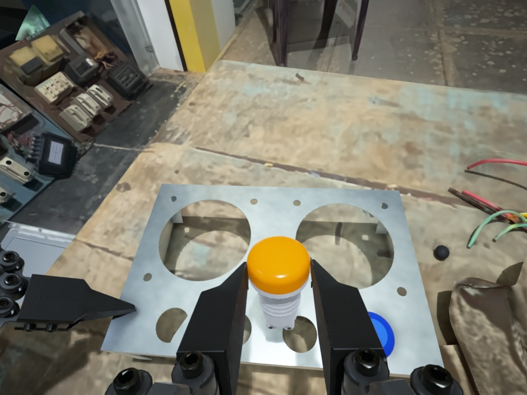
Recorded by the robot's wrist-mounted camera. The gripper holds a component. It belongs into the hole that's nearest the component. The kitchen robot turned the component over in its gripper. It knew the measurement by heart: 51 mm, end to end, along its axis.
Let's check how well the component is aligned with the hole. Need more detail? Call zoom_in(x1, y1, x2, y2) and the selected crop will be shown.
zoom_in(210, 235, 370, 395)
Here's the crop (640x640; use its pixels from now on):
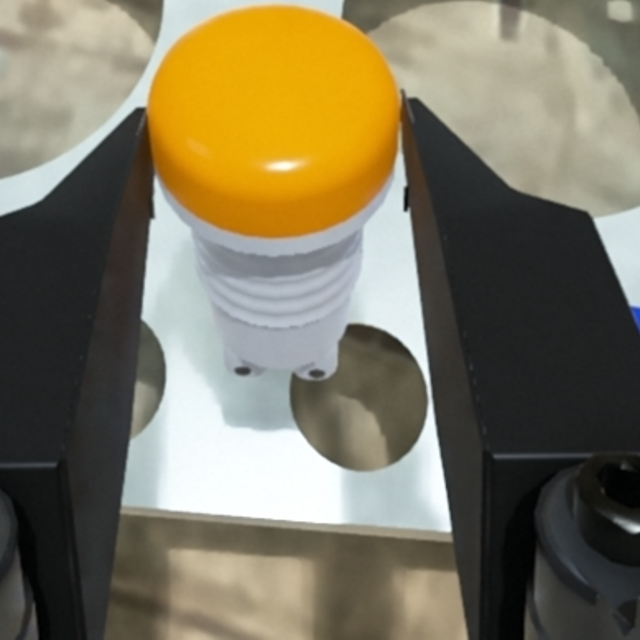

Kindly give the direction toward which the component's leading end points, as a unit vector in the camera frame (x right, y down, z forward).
[0.05, 0.81, 0.58]

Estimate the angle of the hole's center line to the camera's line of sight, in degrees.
13°

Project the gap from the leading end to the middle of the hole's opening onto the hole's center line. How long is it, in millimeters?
Hard to tell when looking along the axis: roughly 21 to 43 mm. A look from the side would help.

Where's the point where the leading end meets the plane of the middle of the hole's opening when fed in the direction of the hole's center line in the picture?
[282, 405]

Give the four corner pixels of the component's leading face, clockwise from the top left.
[230, 301], [333, 304], [335, 386], [225, 382]

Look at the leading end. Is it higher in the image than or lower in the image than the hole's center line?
lower

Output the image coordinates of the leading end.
[281, 342]

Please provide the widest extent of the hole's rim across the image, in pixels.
151 px

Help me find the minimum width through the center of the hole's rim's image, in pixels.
137 px

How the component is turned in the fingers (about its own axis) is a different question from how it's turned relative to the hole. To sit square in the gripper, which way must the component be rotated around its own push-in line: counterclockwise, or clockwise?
It must be rotated counterclockwise, by 3 degrees.

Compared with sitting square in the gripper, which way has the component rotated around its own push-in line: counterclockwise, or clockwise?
It has rotated clockwise, by 3 degrees.

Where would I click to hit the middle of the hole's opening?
[358, 394]

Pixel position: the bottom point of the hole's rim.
[364, 472]

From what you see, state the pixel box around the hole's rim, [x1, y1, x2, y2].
[289, 322, 428, 471]

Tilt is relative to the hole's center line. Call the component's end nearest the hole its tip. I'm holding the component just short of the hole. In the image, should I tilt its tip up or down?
Up

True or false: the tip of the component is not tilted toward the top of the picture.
True

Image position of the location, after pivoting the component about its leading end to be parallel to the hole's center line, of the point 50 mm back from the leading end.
[279, 202]

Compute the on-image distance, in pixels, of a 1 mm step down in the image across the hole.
6.9
